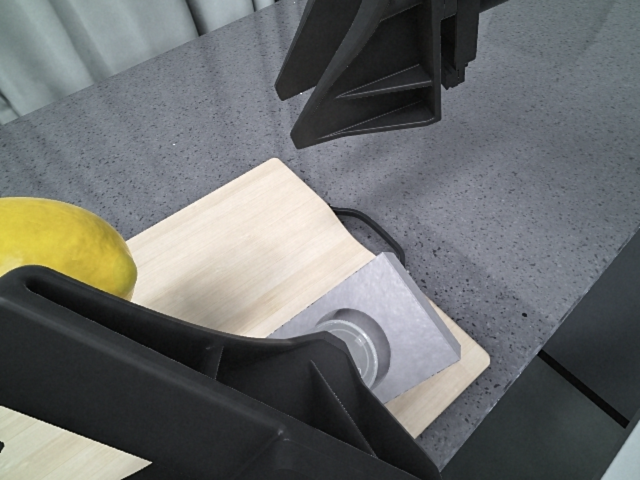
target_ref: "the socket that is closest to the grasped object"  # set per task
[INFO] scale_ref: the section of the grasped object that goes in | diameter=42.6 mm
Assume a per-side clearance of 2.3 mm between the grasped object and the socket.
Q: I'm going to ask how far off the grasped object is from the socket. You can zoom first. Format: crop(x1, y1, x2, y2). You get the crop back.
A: crop(280, 260, 430, 410)
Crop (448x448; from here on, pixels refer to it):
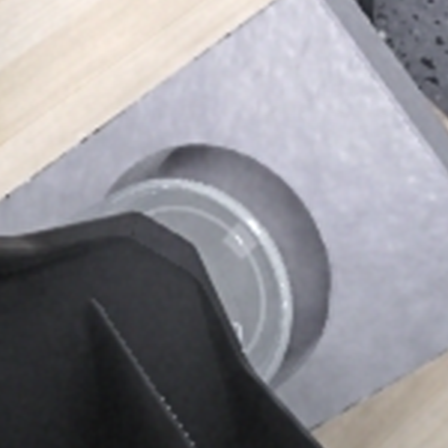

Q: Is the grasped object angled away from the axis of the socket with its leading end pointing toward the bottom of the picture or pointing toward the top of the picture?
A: up

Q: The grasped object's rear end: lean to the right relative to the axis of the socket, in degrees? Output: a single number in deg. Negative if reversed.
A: -4

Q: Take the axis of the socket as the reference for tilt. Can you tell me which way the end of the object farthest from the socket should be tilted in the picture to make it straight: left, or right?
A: Right

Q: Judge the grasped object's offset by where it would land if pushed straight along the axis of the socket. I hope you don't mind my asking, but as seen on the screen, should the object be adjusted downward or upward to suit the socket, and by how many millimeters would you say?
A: Upward, 2.5 mm

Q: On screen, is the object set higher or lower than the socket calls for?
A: lower
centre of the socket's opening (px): (203, 272)
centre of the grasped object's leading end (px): (185, 289)
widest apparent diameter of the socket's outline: 265 px
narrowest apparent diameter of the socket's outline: 234 px
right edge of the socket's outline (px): (331, 284)
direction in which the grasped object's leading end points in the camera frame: [0.44, -0.01, 0.90]
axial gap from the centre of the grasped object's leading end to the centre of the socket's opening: 3.4 mm
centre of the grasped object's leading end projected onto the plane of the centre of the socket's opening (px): (191, 284)
